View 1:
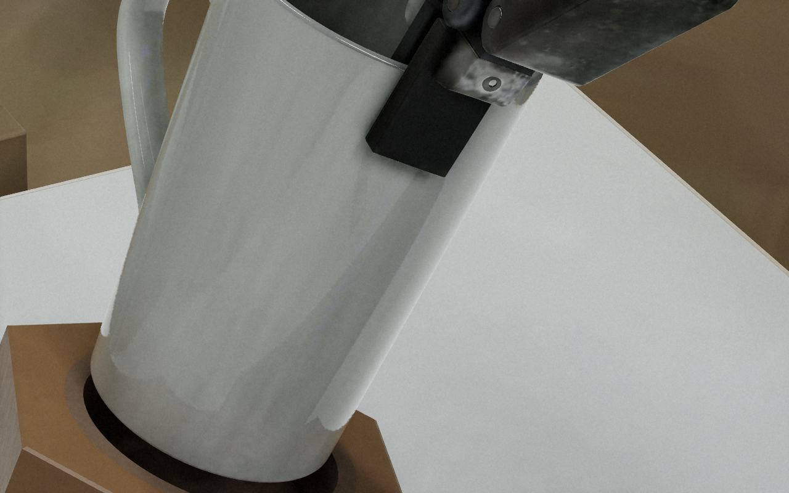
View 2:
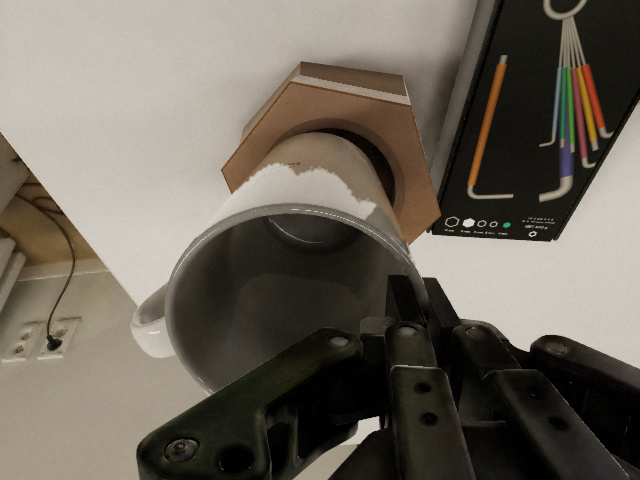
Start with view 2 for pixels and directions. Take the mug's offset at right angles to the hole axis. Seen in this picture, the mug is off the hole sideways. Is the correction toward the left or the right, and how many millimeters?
Toward the right, 7 mm
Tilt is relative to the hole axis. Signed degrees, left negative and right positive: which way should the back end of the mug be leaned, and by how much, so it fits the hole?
-4°
